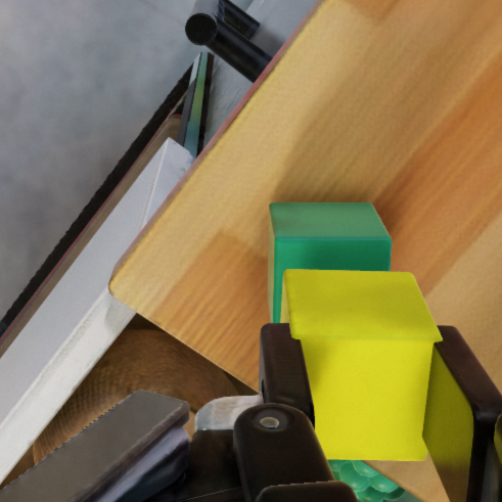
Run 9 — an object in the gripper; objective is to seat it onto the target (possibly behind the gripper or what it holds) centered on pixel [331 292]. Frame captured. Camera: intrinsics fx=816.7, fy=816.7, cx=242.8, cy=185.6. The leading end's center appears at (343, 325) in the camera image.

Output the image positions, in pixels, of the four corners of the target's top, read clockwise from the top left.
(275, 238), (392, 238), (385, 344), (273, 344)
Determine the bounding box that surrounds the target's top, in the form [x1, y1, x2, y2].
[273, 238, 392, 344]
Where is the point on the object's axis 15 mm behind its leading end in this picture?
(352, 361)
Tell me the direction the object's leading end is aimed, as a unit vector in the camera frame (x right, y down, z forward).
[-0.01, -0.35, 0.94]
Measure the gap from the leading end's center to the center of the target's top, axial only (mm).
18
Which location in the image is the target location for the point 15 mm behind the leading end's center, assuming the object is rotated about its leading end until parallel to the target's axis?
(353, 358)
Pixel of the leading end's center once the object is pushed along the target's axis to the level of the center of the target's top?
(333, 293)
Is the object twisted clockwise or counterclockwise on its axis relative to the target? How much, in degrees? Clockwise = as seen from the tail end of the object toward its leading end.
1 degree clockwise
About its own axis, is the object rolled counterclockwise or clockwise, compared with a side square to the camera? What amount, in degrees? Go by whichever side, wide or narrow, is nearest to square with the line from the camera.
17 degrees clockwise
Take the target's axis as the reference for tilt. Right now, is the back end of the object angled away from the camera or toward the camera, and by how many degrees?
Away from the camera, 3 degrees
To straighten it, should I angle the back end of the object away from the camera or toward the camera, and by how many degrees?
Toward the camera, 3 degrees
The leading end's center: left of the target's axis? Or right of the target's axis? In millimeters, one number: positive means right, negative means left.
0
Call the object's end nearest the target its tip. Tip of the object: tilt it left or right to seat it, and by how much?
Left by 2°
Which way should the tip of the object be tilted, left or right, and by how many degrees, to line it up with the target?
Left, 2 degrees
